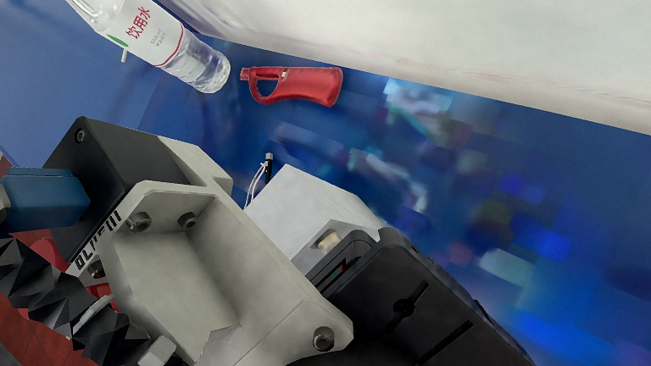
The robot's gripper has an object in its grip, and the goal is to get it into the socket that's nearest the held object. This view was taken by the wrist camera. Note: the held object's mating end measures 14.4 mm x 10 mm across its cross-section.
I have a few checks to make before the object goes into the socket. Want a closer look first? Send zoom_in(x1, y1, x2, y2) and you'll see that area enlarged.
zoom_in(280, 180, 380, 280)
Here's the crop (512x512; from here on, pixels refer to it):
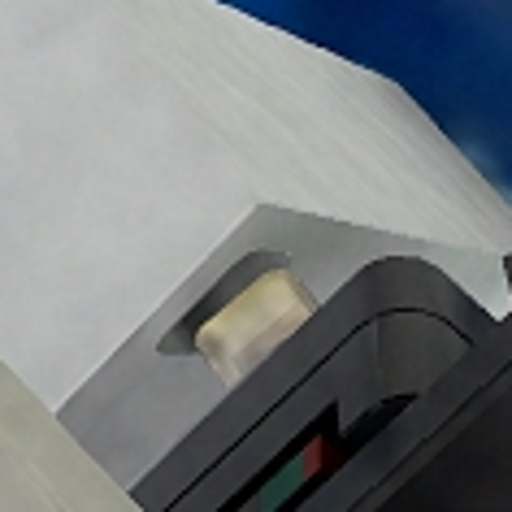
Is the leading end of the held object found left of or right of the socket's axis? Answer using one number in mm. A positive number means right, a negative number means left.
1.6
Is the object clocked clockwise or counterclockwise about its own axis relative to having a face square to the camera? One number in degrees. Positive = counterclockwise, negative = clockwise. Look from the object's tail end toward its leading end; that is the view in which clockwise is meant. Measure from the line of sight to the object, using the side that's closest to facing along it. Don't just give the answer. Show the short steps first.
Across its leading end, its midline runs from [197, 340] to [284, 265]
Square to the camera, that would run from [195, 338] to [286, 268]
So it's rolled about 9° counterclockwise
Answer: 9
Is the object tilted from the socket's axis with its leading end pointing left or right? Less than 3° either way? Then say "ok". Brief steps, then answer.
Leading end at [240, 303]
10 mm back along its center line: [288, 367]
If it were straight, that would be at [289, 366]
The difference has a component of 1.5 px left
At about 8.43 px/mm, that's 1.5 / 8.43 = 0.2 mm
Its tail end leans asin(0.2 / 10) = 1° that way, so its leading end points right
Answer: ok
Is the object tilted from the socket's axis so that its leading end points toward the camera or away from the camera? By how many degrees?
toward, 1°
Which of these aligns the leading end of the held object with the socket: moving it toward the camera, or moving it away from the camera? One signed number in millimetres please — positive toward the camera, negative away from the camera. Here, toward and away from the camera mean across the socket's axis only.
-2.8
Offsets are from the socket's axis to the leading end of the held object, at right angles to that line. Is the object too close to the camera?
Yes.
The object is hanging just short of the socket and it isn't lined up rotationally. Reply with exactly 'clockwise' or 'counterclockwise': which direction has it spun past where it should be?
clockwise
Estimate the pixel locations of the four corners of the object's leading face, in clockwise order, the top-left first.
[184, 334], [273, 258], [295, 272], [210, 345]
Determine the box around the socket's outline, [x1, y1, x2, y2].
[145, 246, 301, 355]
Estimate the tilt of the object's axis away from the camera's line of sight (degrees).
71°
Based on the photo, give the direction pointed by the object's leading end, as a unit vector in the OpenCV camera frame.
[-0.57, -0.69, 0.45]
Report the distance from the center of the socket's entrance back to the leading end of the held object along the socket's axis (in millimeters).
2.3 mm
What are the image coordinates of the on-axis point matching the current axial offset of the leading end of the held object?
[235, 317]
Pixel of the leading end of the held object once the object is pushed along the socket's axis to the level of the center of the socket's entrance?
[230, 289]
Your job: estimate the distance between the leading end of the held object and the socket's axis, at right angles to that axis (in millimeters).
3.2 mm
